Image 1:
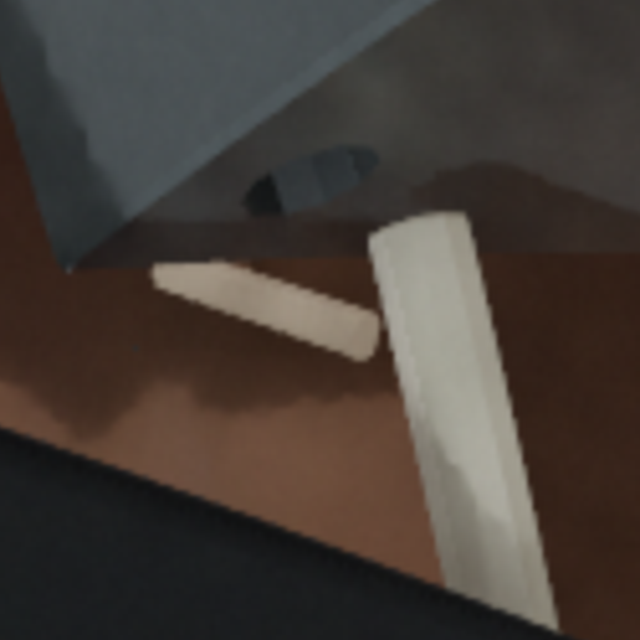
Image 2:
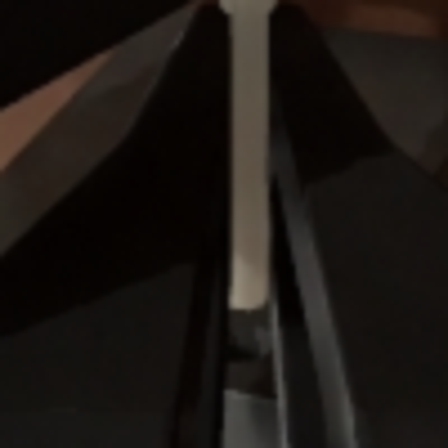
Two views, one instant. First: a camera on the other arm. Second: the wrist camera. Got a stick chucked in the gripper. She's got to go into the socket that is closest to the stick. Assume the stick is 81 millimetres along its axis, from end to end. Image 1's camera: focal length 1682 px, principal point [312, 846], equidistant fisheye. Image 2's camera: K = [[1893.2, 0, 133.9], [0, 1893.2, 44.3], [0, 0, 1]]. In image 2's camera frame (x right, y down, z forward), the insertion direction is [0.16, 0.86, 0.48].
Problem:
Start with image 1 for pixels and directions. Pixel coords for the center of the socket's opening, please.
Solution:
[310, 181]
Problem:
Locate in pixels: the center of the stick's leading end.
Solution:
[416, 224]
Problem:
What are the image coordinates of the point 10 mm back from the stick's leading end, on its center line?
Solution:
[470, 461]
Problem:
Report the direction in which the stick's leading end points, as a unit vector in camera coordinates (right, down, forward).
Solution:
[-0.22, -0.96, -0.18]
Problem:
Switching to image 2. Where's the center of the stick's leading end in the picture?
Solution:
[244, 298]
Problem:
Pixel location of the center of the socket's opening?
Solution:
[242, 343]
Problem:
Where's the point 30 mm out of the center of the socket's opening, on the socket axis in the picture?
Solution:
[200, 89]
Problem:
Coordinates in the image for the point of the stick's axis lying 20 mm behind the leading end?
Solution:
[246, 136]
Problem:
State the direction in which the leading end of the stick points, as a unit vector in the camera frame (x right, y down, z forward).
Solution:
[0.02, 0.85, 0.53]
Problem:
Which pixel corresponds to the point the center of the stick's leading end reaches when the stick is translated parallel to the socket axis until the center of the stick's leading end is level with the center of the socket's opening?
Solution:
[247, 318]
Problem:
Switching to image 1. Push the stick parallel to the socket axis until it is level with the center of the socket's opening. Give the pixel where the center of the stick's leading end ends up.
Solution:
[397, 169]
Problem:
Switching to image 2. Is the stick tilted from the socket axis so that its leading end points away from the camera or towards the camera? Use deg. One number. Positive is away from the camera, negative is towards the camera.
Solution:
3
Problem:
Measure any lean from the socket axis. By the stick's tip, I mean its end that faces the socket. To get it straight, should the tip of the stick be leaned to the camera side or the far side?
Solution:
Lean it 3° to the camera side.
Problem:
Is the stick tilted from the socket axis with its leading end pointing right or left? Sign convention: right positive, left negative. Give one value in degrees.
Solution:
-8
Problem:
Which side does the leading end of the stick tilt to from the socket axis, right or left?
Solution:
left
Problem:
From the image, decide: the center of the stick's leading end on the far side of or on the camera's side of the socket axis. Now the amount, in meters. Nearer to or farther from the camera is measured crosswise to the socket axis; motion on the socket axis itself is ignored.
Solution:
0.0040 m to the far side
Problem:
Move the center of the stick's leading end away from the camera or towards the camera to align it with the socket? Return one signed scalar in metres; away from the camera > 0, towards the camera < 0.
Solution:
-0.0040
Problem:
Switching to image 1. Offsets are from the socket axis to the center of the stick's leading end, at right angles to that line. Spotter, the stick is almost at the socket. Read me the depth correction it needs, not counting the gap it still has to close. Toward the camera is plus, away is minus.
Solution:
+2.2 mm
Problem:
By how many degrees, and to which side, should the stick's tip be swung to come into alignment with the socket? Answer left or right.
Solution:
6 degrees, left
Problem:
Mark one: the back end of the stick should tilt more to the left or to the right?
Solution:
right
